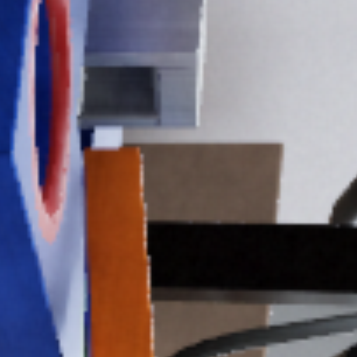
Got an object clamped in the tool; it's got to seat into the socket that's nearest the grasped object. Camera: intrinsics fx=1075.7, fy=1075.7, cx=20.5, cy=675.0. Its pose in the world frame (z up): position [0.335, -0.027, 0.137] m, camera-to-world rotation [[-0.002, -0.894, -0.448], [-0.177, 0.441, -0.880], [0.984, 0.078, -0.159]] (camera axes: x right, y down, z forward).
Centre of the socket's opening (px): (115, 92)

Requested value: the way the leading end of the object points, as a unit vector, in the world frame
[0.72, -0.68, -0.12]

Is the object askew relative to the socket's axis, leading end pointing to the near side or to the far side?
Far side

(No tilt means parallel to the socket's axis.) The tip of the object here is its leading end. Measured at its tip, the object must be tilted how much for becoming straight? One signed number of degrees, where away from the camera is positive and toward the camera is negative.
-9°

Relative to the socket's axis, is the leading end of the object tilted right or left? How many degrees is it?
6° left

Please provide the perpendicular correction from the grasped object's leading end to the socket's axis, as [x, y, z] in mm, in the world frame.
[-1.0, -1.4, -0.5]

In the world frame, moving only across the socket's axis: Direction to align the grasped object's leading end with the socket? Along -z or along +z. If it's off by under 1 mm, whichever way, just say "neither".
neither

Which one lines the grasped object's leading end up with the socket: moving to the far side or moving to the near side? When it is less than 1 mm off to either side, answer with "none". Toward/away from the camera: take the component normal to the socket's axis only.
Far side

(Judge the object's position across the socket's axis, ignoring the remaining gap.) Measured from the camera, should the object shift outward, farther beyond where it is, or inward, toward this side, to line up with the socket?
Outward
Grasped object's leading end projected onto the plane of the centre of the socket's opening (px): (118, 84)
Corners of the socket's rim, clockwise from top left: (73, 68), (153, 68), (155, 114), (79, 114)
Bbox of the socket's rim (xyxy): [73, 68, 155, 114]
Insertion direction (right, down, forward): [0.10, -0.98, 0.14]
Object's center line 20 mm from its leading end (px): (114, 277)
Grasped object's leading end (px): (110, 159)
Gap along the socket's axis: 11.8 mm
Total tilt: 11°
